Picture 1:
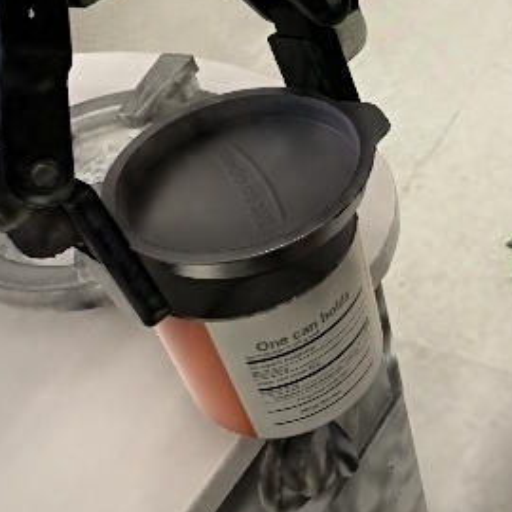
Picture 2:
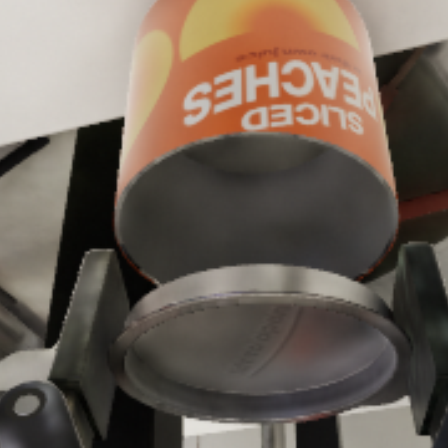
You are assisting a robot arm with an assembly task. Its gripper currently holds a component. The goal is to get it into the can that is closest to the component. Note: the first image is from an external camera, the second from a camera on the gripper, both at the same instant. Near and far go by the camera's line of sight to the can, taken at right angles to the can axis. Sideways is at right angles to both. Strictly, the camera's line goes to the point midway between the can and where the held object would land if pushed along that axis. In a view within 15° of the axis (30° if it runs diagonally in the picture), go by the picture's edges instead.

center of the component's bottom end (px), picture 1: (247, 188)
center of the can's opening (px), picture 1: (243, 233)
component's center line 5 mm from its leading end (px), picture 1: (241, 173)
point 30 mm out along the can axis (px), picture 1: (210, 145)
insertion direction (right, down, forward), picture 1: [0.10, 0.71, 0.70]
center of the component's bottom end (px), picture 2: (260, 340)
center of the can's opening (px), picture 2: (256, 234)
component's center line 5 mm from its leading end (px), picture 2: (260, 360)
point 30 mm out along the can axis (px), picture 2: (259, 352)
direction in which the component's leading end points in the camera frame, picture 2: [-0.02, -0.87, 0.50]
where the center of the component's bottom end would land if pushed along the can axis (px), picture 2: (258, 262)
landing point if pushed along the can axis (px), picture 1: (268, 249)
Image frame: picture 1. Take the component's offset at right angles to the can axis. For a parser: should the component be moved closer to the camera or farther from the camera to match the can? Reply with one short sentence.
It should be moved farther from the camera.
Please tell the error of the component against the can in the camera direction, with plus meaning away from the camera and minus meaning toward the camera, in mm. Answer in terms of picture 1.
-9.8 mm
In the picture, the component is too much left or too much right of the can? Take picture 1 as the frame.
Too much right
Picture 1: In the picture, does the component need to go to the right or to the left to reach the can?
It needs to go to the left.
